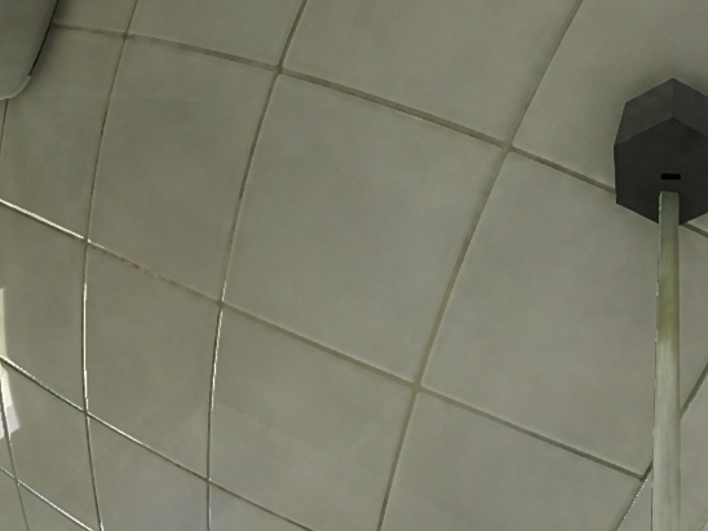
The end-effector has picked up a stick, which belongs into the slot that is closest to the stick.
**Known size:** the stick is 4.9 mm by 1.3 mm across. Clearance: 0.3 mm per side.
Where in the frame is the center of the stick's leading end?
(669, 194)
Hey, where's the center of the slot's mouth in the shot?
(670, 176)
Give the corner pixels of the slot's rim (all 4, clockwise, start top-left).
(660, 173), (680, 173), (680, 180), (660, 179)
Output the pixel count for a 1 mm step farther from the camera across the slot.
3.1
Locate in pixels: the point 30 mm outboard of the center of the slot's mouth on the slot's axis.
(668, 228)
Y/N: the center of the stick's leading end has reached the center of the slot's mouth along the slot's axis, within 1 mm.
no
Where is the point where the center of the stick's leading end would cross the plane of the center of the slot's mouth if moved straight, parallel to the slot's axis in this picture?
(669, 183)
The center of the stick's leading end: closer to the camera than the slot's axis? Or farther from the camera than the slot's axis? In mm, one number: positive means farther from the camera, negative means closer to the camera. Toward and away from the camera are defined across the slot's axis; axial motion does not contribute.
2.3
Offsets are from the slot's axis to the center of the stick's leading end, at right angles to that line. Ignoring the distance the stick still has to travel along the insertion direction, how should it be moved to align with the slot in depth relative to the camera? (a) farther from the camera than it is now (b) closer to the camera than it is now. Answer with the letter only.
b
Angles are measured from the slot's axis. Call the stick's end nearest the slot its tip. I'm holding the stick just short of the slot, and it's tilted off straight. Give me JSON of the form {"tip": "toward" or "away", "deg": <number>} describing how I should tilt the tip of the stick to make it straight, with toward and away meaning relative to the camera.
{"tip": "away", "deg": 6}
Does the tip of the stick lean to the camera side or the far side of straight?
It leans to the camera side, by 6°.
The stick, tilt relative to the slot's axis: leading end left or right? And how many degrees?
1 deg left
